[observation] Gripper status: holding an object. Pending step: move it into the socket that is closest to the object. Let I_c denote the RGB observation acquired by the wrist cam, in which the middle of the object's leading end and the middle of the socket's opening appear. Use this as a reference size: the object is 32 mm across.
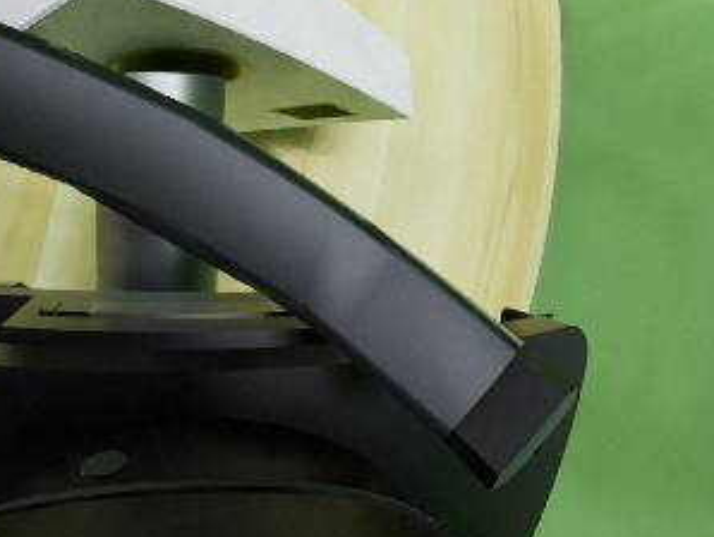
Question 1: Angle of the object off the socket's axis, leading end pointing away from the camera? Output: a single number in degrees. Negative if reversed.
-7.5
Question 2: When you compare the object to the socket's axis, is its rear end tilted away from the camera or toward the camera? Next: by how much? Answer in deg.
Away, 7.5 deg
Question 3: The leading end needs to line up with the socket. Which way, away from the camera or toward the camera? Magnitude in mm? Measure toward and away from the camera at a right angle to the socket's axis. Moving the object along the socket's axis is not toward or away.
Hard to tell from this view: probably between 4.0 mm toward and 6.0 mm away. A closer look or another angle would help.
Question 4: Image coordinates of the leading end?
(161, 78)
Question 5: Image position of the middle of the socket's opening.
(178, 70)
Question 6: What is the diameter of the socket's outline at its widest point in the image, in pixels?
128 px
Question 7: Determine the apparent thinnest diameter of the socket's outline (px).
35 px
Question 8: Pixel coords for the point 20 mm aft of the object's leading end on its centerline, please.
(159, 158)
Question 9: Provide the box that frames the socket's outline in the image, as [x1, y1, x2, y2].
[114, 50, 242, 85]
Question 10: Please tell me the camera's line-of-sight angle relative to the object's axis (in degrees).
82.9 deg
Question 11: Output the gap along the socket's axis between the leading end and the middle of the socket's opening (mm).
3.2 mm
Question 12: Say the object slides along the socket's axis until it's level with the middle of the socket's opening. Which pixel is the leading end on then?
(161, 66)
